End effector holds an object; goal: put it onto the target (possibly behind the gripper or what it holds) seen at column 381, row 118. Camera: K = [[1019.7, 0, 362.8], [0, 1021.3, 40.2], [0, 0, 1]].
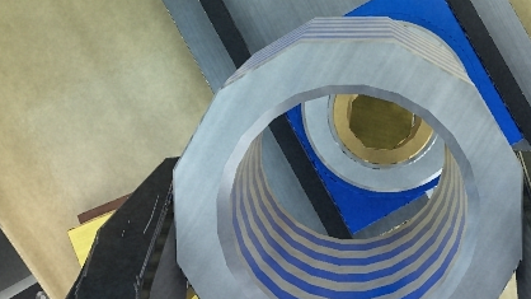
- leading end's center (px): (352, 148)
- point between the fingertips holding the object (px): (348, 162)
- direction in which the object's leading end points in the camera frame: [0.00, -0.09, 1.00]
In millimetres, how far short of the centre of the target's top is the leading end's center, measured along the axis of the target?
Can't tell exactly from nearly end-on: roughly 2 to 21 mm. A look from the side would settle it.
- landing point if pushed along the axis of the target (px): (354, 146)
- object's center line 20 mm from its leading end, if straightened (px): (347, 158)
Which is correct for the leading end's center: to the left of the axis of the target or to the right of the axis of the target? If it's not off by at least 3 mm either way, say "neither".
left
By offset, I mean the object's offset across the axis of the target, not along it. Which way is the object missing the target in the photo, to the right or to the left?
It's missing it to the left.
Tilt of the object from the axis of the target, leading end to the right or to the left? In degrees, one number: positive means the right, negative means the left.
-2
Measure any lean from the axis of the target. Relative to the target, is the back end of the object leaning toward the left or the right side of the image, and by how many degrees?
Toward the right side, 2 degrees
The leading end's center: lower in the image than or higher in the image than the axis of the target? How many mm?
5 mm lower
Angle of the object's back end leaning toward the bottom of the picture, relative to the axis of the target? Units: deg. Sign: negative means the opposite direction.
7
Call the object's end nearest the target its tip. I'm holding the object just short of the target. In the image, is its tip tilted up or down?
Up
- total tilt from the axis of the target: 7°
